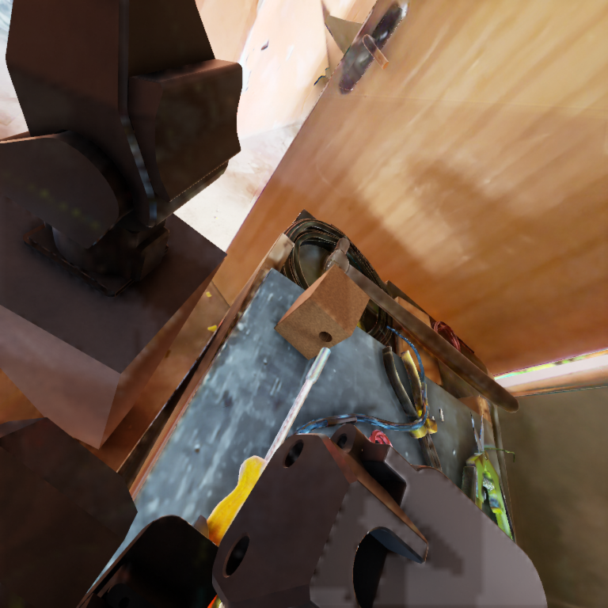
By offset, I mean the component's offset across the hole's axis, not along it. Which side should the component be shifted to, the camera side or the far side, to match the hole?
The camera side, 6.4 mm.

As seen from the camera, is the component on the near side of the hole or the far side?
far

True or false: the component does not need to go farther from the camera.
True

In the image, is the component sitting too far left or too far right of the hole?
Right

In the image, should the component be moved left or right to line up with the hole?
Left
